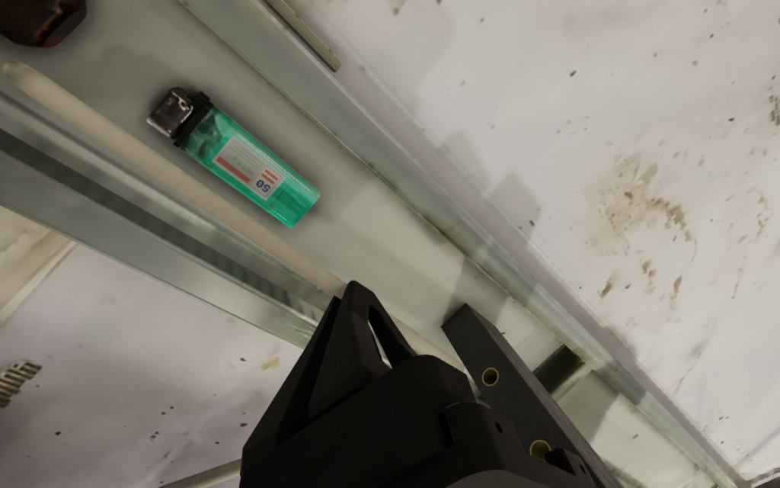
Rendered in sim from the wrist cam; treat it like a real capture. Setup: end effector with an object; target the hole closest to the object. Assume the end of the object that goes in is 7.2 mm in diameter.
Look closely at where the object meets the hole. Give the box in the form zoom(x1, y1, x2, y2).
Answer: zoom(430, 340, 530, 440)
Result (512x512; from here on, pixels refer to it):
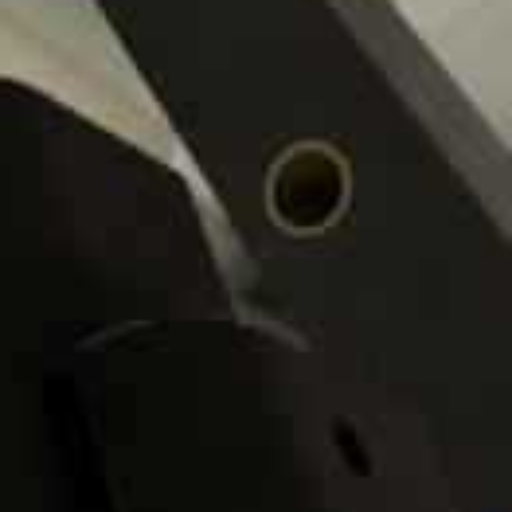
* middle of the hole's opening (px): (307, 188)
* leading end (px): (151, 151)
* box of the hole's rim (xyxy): [272, 148, 343, 228]
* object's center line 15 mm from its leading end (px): (69, 96)
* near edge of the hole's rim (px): (337, 207)
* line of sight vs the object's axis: 41°
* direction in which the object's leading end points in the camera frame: [0.67, 0.55, 0.50]
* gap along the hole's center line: 31.4 mm
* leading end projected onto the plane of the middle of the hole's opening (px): (303, 247)
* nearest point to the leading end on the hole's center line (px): (157, 89)

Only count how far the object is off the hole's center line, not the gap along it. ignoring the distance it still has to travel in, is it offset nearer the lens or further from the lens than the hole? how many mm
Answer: nearer the lens, 3.5 mm

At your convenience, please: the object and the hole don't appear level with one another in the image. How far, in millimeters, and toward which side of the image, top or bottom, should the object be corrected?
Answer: Toward the top, 6.0 mm

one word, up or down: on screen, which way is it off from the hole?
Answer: down
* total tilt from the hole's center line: 2°
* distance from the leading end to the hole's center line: 7.0 mm
